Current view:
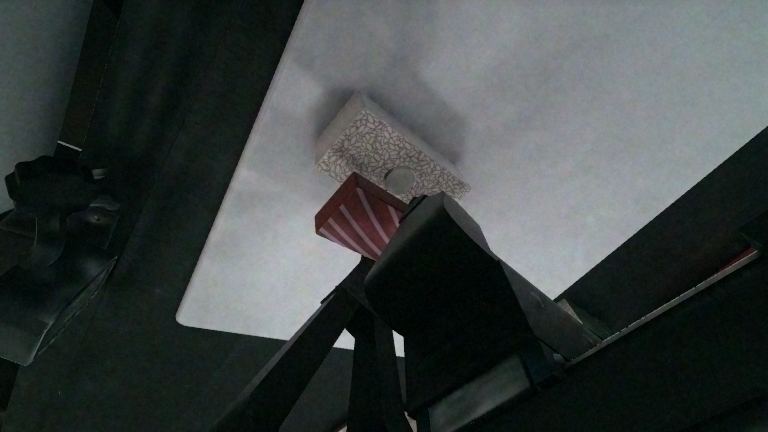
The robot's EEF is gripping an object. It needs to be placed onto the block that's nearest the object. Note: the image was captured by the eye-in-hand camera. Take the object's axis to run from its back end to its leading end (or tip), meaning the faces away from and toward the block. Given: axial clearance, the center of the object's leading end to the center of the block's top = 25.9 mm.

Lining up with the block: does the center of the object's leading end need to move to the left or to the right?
Right
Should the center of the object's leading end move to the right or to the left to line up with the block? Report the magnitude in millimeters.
Right, 6.1 mm
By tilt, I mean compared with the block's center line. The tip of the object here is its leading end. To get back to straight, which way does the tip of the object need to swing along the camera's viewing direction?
Away from the camera
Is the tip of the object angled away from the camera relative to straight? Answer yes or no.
no
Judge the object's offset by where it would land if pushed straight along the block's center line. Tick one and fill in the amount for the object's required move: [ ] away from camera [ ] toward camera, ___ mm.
Toward camera, 7.5 mm
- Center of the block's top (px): (400, 181)
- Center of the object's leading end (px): (406, 234)
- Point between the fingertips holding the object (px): (393, 231)
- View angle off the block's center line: 36°
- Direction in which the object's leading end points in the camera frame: [-0.21, -0.64, 0.74]
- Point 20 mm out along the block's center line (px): (411, 208)
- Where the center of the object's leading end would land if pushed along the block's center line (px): (392, 198)
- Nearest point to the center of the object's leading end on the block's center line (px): (414, 216)
